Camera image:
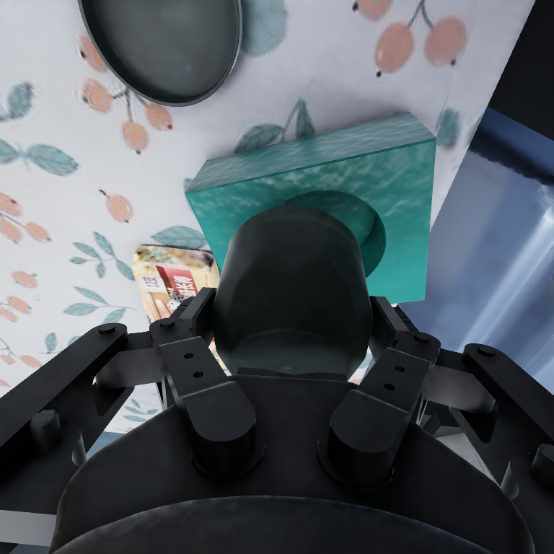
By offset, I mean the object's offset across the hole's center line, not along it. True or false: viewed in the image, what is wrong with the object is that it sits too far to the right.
False
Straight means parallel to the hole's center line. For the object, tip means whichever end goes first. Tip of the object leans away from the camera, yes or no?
Yes
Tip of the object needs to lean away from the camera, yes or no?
No
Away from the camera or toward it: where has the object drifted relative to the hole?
Toward it
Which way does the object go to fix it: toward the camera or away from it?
Away from the camera, 8 mm.
